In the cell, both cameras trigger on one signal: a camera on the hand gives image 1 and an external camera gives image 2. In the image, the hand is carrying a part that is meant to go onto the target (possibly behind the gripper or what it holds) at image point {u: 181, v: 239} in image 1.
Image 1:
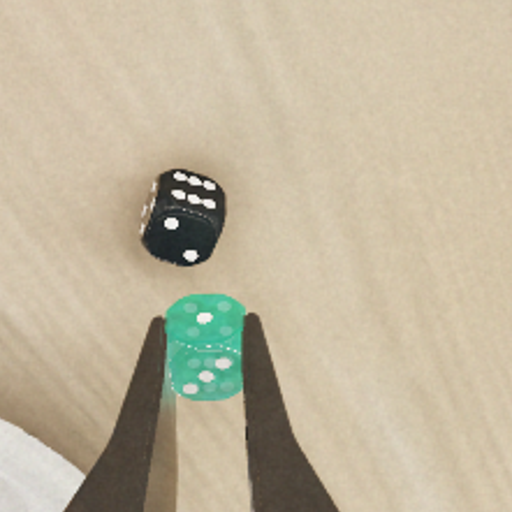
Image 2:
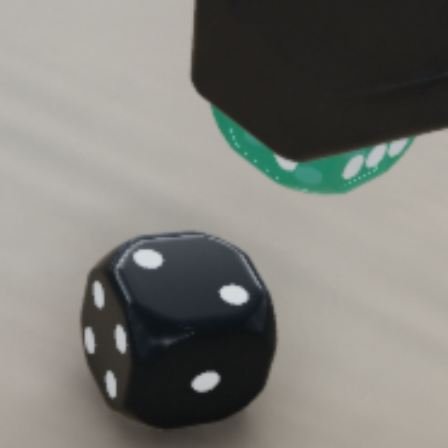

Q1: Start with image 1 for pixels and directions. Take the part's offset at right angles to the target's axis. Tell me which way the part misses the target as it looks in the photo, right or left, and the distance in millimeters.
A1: Right, 5 millimeters
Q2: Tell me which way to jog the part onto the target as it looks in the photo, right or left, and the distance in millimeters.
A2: Left, 5 millimeters
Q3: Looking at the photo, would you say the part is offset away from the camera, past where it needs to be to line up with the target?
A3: Yes
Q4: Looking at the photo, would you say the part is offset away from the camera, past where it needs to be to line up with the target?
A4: Yes
